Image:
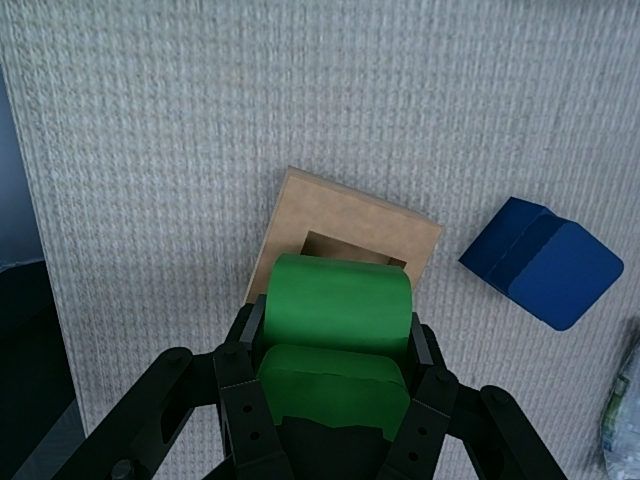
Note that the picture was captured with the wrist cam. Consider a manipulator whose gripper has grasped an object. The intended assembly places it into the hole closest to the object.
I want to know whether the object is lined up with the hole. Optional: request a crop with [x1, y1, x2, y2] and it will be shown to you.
[170, 160, 490, 480]
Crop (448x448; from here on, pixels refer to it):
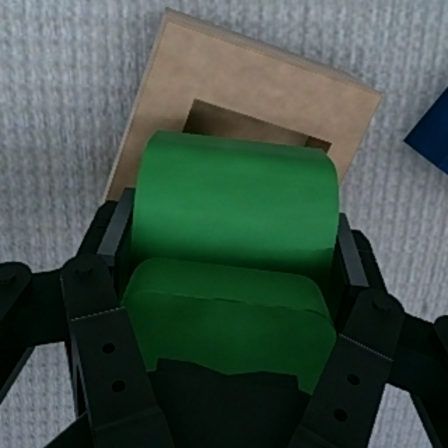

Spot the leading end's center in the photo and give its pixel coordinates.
[229, 218]

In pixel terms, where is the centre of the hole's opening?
[238, 186]

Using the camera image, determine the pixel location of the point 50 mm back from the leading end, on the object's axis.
[230, 281]

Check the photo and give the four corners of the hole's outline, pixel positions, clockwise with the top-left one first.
[194, 98], [332, 143], [276, 263], [146, 228]

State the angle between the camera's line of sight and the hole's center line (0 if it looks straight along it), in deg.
28 degrees

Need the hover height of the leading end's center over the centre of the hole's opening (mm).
36.0 mm

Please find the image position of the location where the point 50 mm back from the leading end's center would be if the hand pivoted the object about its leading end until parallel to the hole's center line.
[251, 307]

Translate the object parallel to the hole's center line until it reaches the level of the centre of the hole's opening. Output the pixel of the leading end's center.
[219, 178]

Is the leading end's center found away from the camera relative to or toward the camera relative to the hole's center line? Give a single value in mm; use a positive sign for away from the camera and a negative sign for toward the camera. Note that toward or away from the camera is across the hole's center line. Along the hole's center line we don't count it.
-6.5

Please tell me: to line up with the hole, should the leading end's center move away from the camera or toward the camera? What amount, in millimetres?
away, 6.5 mm

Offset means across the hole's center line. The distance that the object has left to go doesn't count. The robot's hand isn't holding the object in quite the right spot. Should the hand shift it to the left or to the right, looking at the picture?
It should shift it to the right.

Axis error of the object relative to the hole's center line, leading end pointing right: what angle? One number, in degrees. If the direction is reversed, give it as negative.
4

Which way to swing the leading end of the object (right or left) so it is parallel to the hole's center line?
left

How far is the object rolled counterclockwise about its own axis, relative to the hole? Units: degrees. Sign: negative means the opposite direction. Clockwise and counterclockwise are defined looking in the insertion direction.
13

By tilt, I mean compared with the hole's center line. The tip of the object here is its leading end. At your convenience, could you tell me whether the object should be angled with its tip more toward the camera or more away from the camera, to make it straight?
Toward

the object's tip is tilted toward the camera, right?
no
